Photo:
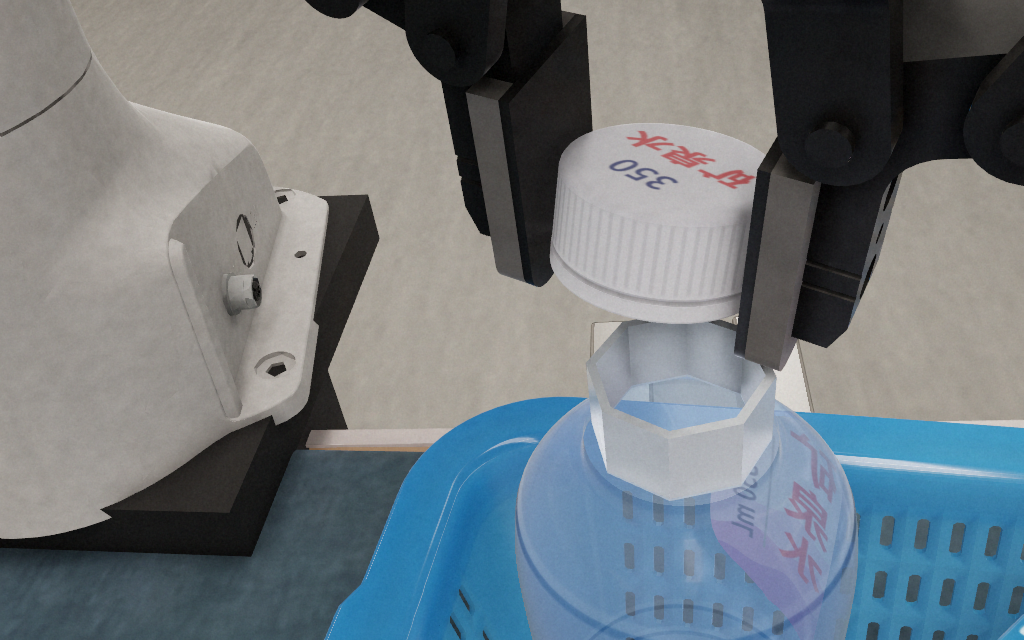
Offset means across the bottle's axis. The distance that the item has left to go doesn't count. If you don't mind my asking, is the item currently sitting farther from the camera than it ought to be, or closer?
farther
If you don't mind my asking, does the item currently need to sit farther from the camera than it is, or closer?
closer
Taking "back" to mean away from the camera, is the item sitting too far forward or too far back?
too far back
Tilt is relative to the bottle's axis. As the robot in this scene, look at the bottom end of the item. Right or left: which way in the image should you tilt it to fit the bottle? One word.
right
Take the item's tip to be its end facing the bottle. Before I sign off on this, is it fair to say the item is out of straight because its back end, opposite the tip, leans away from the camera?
Yes
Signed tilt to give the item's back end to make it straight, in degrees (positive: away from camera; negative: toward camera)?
-8°
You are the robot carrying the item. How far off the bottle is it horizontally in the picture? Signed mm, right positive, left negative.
-2.7 mm
